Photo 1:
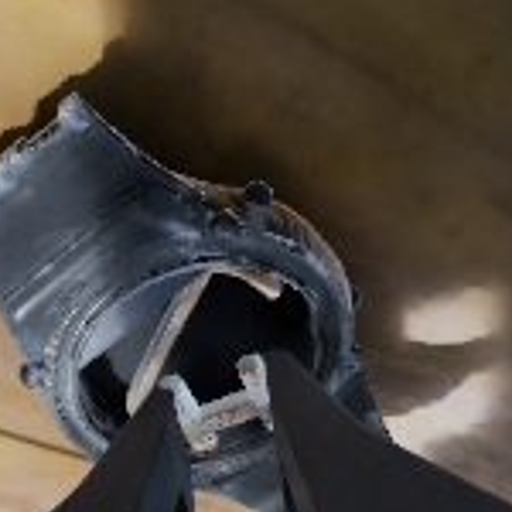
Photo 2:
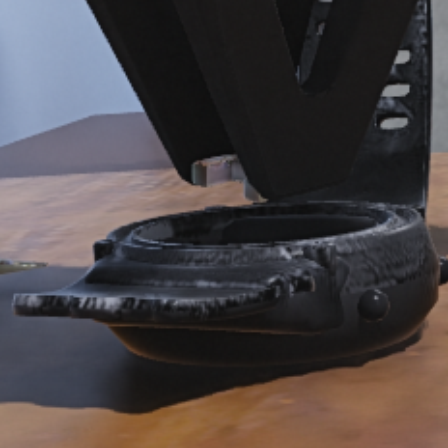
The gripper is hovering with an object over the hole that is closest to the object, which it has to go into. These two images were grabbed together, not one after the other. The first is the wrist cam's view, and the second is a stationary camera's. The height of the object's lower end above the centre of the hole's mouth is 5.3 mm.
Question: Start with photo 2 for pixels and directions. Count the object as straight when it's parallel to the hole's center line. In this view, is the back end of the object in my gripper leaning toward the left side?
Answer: No
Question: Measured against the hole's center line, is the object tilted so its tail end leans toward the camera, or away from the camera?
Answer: Toward
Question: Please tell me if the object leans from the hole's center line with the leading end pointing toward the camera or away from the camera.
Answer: Away
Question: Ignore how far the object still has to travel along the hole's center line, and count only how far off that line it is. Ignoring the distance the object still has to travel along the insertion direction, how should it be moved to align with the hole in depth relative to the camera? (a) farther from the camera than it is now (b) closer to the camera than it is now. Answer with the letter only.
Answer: b
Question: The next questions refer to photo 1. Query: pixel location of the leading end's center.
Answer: (225, 395)
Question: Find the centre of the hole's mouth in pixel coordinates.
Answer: (204, 374)
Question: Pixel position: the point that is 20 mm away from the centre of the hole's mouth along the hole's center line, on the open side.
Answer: (240, 476)
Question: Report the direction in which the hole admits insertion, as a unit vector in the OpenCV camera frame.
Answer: [-0.28, -0.48, 0.83]
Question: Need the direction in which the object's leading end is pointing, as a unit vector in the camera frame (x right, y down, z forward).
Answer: [-0.12, -0.50, 0.86]
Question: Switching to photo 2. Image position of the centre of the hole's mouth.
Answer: (262, 223)
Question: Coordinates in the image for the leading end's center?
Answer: (253, 186)
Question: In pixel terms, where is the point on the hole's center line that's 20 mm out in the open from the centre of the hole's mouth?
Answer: (252, 84)
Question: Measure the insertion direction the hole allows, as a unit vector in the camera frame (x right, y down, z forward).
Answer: [0.08, 0.99, 0.09]
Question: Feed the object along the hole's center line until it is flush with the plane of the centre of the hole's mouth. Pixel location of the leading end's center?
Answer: (256, 222)
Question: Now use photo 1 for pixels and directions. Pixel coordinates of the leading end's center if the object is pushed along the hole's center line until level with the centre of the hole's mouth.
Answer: (216, 371)
